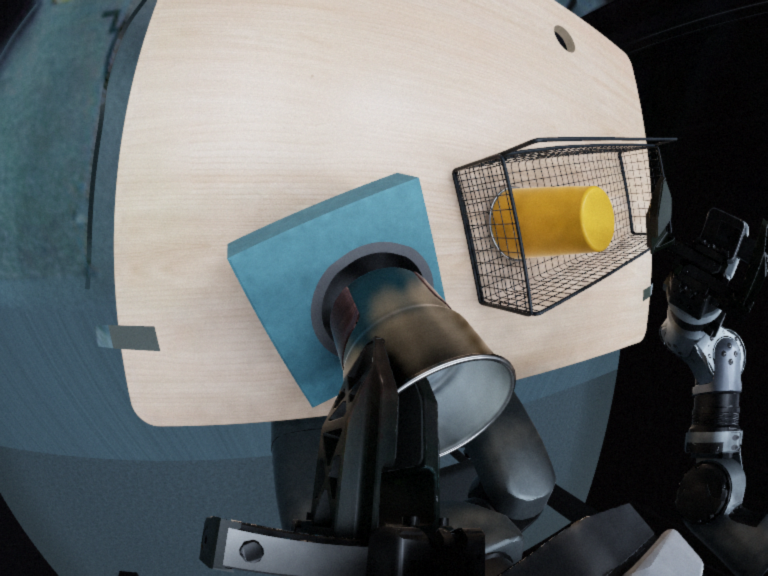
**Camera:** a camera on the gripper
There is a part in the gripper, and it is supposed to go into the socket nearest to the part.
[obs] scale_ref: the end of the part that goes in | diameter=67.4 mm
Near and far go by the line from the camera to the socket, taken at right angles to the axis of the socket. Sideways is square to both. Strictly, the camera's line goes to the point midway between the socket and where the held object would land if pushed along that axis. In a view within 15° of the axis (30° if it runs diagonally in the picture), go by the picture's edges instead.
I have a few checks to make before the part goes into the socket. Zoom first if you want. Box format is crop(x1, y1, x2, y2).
crop(230, 170, 540, 480)
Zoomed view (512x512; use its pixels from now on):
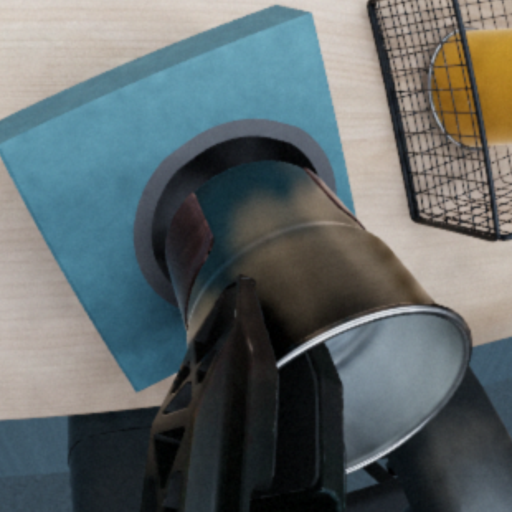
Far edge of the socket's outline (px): (288, 274)
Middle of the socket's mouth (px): (241, 223)
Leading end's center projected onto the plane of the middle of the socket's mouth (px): (240, 222)
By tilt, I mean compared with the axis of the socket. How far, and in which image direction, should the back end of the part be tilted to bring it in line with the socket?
9° to the right
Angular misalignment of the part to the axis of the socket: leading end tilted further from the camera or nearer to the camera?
Nearer
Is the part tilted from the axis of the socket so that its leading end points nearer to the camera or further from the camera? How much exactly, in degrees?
4 degrees nearer
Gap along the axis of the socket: 10.0 mm
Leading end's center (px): (251, 234)
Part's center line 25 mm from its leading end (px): (274, 277)
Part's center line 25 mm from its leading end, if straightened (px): (281, 267)
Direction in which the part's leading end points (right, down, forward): [-0.33, -0.52, 0.79]
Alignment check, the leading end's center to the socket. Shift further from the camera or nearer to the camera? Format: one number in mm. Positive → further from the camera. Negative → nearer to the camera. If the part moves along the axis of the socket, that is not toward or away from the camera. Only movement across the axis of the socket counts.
0.6
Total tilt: 10 degrees
